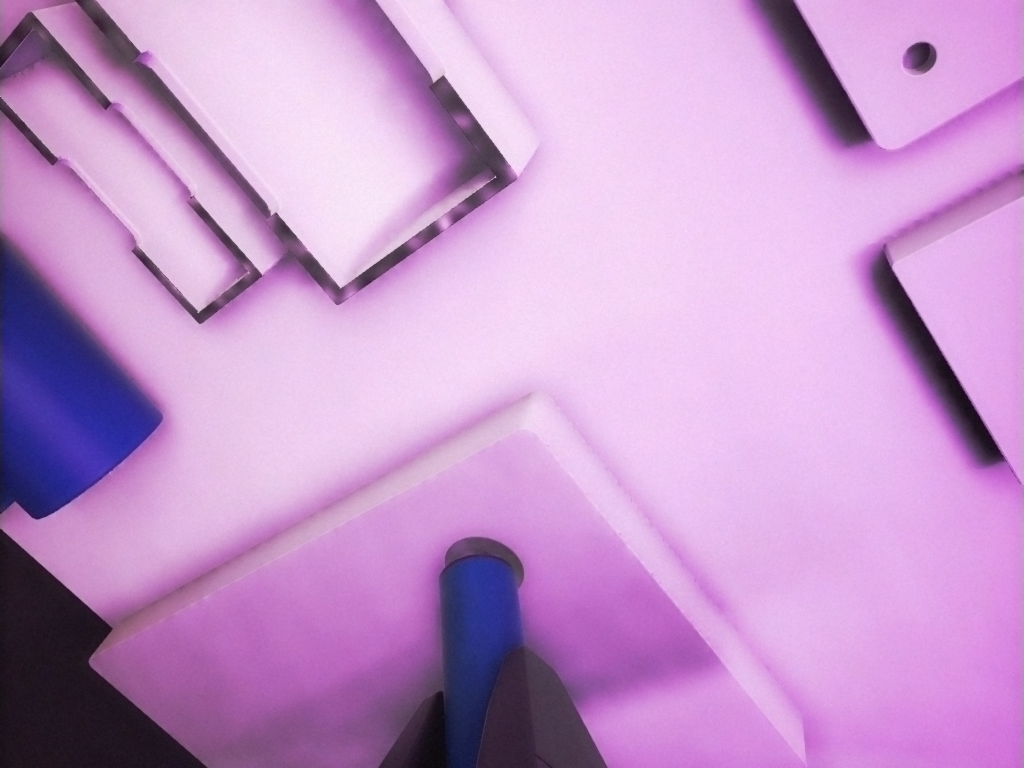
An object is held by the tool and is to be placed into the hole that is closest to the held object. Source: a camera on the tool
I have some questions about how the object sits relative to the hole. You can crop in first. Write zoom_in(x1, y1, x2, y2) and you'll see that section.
zoom_in(340, 440, 650, 750)
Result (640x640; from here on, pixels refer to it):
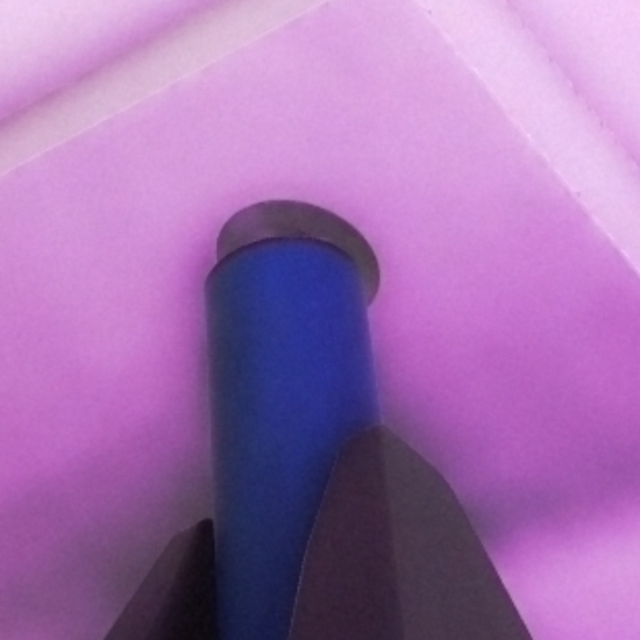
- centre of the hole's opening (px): [296, 266]
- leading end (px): [283, 285]
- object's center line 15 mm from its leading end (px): [295, 415]
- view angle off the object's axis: 51°
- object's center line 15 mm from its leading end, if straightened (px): [243, 400]
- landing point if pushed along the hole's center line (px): [297, 244]
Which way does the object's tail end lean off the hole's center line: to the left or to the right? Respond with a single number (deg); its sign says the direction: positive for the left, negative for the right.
-19
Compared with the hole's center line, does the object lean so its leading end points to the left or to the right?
left
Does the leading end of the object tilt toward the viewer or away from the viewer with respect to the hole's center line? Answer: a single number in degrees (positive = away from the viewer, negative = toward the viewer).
-2
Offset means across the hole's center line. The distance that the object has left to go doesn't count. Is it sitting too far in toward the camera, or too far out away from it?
Too far in toward the camera
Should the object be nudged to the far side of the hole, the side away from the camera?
Yes
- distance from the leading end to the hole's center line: 2.9 mm
